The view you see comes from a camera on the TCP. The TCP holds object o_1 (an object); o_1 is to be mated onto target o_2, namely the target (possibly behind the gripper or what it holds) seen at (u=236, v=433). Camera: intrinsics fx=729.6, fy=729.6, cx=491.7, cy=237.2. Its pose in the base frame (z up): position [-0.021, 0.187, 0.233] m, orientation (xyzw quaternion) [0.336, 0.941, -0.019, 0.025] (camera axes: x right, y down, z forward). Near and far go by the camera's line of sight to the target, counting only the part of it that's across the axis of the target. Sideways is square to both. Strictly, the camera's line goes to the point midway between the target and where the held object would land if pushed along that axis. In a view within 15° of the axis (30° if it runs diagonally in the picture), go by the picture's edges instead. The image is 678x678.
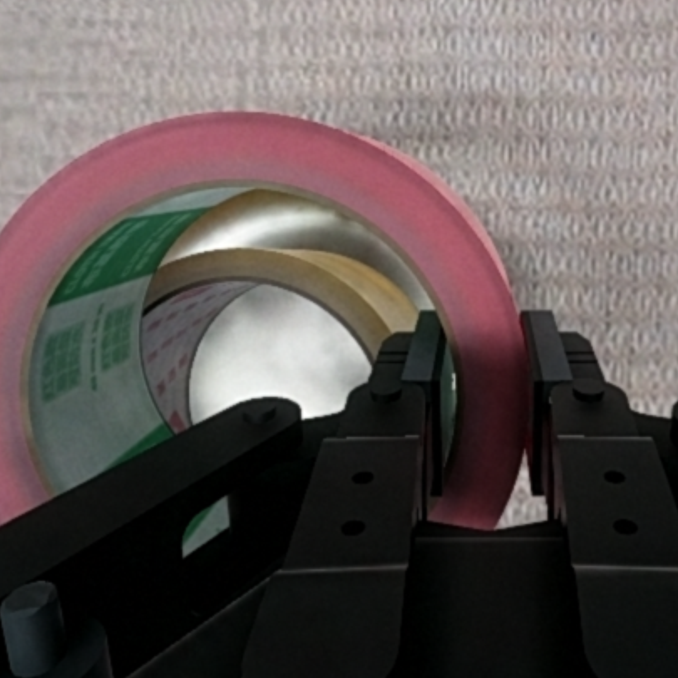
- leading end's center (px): [302, 342]
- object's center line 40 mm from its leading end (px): [250, 394]
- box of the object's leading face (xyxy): [86, 127, 516, 545]
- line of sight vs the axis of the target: 26°
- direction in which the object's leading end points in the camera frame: [-0.02, -0.09, 1.00]
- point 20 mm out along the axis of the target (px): [199, 456]
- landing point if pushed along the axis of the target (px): [312, 338]
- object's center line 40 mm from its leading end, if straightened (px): [232, 369]

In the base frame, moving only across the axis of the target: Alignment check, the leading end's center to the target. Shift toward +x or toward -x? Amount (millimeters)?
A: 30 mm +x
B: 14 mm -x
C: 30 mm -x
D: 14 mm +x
A

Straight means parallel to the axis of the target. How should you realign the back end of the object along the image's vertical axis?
Tilt it up

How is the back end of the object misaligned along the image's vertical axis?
Tilted down

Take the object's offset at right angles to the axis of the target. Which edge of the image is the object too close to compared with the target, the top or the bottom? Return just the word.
top

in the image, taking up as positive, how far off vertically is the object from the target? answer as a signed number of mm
+12 mm

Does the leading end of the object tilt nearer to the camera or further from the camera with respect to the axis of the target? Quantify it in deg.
further, 1°

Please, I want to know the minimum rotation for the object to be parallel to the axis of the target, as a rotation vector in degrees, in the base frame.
[8, -1, 0]

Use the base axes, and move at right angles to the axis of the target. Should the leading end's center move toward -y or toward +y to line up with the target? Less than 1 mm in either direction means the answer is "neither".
+y

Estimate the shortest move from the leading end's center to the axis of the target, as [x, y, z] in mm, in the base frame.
[29.6, 6.3, 0.0]

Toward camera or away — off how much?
28 mm toward the camera.

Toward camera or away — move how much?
28 mm away from the camera.
